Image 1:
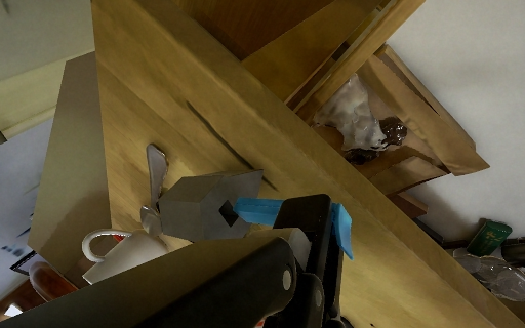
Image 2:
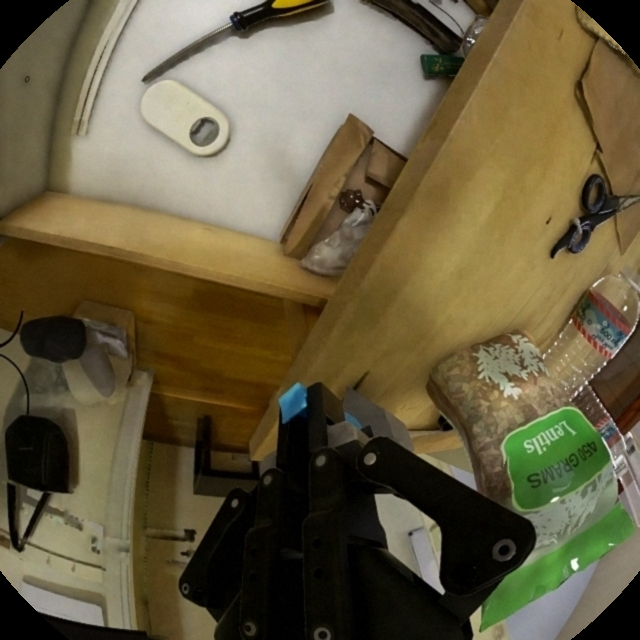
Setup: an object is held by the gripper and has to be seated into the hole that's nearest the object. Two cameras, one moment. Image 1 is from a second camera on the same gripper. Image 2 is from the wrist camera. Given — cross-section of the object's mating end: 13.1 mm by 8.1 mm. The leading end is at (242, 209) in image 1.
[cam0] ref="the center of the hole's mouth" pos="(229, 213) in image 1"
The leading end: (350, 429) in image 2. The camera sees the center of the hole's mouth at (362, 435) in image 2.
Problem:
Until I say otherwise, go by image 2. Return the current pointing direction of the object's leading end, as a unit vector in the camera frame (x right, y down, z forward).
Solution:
[0.56, 0.54, 0.62]
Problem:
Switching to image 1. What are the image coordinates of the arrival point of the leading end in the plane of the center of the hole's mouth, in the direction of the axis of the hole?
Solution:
(229, 208)
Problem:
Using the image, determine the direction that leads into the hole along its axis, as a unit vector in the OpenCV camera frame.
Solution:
[-0.76, 0.05, 0.65]
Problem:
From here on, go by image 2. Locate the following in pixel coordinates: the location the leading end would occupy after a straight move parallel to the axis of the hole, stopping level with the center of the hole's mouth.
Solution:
(358, 433)
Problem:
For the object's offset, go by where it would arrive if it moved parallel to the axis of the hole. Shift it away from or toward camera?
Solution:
Toward
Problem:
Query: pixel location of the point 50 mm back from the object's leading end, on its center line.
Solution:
(299, 401)
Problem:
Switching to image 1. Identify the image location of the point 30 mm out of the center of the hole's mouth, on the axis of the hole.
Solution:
(270, 218)
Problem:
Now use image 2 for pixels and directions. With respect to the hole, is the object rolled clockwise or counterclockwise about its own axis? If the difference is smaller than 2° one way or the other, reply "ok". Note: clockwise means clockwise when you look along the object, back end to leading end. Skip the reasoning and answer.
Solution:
Counterclockwise
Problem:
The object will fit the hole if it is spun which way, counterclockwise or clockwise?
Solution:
clockwise
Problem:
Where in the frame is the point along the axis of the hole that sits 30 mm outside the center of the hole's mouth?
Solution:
(336, 422)
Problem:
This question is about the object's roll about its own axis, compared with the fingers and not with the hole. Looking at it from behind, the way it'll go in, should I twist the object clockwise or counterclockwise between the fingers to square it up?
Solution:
clockwise
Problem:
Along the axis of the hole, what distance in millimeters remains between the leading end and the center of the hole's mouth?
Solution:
10.3 mm
